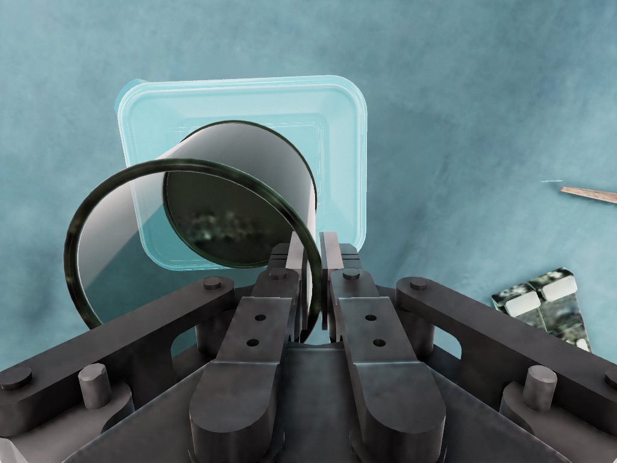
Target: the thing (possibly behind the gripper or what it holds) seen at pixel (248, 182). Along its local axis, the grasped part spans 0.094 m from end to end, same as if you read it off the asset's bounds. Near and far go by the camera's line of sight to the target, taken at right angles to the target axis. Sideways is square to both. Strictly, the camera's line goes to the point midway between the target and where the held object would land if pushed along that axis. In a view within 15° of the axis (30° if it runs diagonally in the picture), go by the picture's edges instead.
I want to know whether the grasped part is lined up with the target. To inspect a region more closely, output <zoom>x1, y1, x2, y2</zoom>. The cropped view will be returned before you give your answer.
<zoom>130, 40, 410, 320</zoom>
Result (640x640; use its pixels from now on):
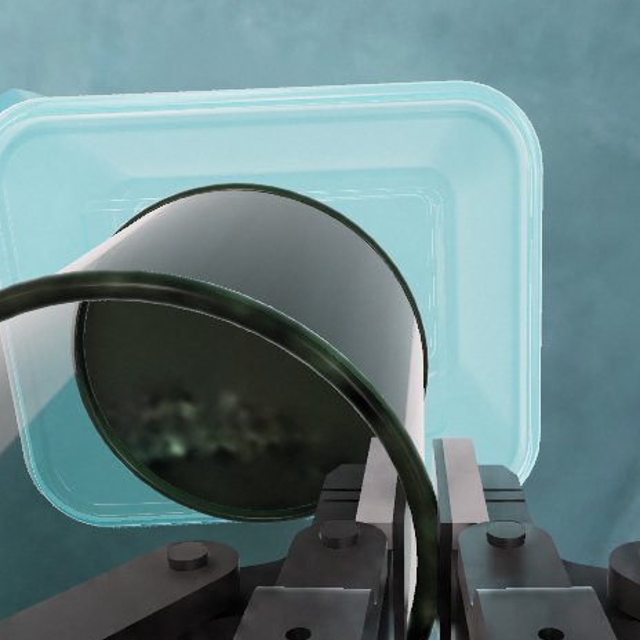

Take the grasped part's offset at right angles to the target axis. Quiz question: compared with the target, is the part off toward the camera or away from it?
Away from it

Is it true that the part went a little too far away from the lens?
Yes

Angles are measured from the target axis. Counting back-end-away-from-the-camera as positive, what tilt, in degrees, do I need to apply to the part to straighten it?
-4.5 degrees

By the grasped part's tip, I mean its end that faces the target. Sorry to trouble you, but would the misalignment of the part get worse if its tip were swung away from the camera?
No

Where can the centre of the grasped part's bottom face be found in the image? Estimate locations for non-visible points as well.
[252, 362]

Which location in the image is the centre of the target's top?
[270, 325]

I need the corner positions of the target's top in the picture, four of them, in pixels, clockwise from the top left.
[76, 204], [440, 188], [447, 436], [115, 451]

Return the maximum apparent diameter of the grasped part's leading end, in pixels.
359 px

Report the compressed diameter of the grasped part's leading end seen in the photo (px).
327 px

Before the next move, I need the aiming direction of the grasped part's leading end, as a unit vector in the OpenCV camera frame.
[0.02, -0.40, 0.92]

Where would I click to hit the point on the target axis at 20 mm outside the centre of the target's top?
[261, 344]

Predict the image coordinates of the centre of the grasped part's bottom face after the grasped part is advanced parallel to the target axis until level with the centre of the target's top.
[263, 340]
